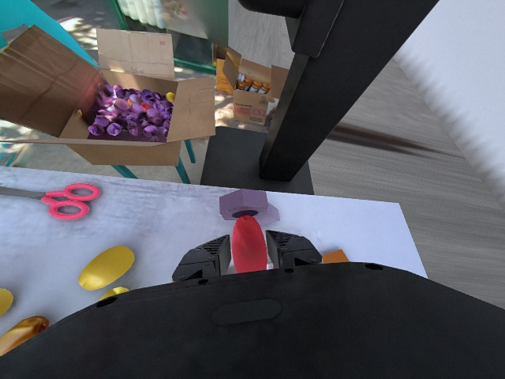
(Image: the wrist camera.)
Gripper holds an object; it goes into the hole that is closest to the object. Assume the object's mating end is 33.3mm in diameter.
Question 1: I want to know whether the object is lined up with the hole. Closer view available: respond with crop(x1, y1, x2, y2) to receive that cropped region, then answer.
crop(220, 170, 320, 270)
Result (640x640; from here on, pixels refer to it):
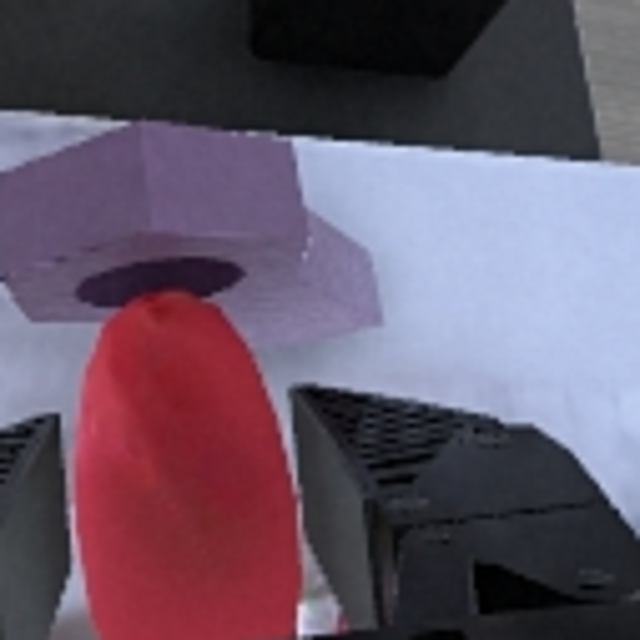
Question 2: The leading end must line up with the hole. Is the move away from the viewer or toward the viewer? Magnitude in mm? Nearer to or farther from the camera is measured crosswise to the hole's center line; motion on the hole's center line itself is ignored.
Unclear from this view: probably between 0 mm and 16 mm away. I'd look again from closer, or from another side.
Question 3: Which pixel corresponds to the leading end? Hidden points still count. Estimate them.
(160, 296)
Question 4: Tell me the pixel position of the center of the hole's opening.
(159, 285)
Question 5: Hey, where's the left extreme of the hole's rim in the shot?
(72, 295)
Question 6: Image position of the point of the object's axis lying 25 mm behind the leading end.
(176, 430)
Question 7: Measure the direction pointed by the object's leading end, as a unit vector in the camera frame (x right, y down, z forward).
[-0.14, -0.89, 0.42]
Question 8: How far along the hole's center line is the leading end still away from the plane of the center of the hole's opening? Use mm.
4 mm
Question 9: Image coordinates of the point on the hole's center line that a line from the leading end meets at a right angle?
(162, 304)
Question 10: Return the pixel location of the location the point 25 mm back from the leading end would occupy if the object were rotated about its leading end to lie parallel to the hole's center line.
(175, 430)
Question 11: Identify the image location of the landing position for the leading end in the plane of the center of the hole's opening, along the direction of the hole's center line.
(157, 276)
